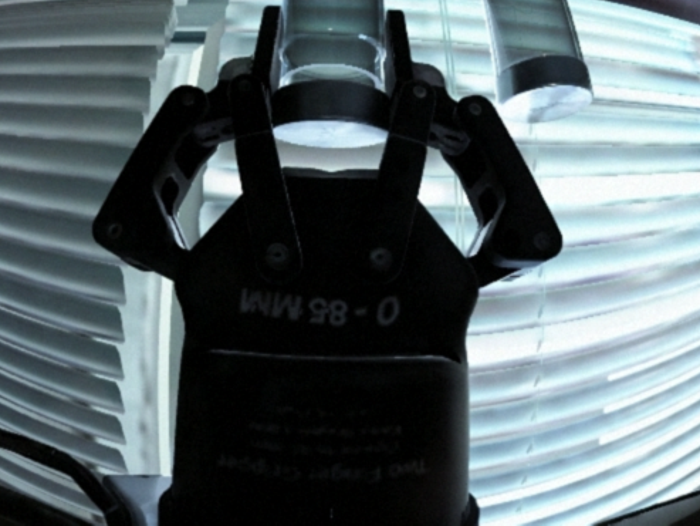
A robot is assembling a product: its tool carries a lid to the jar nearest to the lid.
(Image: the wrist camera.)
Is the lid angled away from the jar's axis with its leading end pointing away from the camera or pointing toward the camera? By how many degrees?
Toward, 5 degrees
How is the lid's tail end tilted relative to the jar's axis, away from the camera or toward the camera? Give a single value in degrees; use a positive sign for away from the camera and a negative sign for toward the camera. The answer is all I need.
5
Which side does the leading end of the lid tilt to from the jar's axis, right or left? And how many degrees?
0 degrees
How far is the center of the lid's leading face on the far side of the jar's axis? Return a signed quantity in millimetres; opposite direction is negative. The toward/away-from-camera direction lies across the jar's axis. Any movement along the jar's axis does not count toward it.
0.9
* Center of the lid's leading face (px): [331, 100]
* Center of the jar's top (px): [330, 87]
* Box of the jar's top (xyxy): [280, 63, 381, 106]
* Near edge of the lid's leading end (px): [332, 79]
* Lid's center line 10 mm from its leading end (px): [330, 126]
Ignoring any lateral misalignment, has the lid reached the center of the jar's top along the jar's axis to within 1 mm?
No
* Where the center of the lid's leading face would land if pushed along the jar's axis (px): [331, 88]
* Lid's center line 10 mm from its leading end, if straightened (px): [330, 125]
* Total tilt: 5 degrees
